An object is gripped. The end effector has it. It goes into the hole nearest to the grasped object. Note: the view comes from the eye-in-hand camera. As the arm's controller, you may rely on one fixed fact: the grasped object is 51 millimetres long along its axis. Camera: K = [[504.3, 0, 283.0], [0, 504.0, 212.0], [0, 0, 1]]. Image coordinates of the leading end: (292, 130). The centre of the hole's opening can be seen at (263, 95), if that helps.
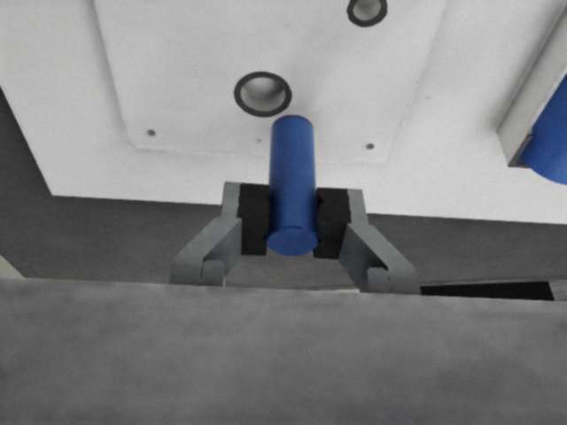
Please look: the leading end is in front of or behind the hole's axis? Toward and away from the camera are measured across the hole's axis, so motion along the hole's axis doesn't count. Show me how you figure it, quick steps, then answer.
Leading end at (292, 130), hole at (263, 95)
Gap along the axis ≈ 12.3 mm
Pushed straight in, it lands at (292, 107)
Its miss has a component of 11.3 px away from the viewer
Scale that way ≈ 2.04 px/mm
Offset = 11.3 / 2.04 = 5.5 mm
Answer: Behind
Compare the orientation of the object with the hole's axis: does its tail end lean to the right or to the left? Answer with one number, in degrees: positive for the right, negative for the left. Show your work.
Leading end at (292, 130)
50 mm back along its center line: (292, 241)
If it were straight, that would be at (291, 243)
The difference has a component of 0.7 px to the right
At about 3.23 px/mm, that's 0.7 / 3.23 = 0.2 mm
Its tail end leans asin(0.2 / 50) = 0° that way
Answer: 0
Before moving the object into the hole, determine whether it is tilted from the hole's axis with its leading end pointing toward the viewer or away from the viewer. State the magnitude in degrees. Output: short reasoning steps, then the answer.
Leading end at (292, 130)
50 mm back along its center line: (292, 241)
If it were straight, that would be at (291, 243)
The difference has a component of 2.0 px toward the viewer
At about 1.78 px/mm, that's 2.0 / 1.78 = 1.1 mm
Its tail end leans asin(1.1 / 50) = 1° that way, so its leading end points away from the viewer
Answer: Away, 1°
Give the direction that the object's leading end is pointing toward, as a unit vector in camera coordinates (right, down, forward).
[0.01, -0.79, 0.62]
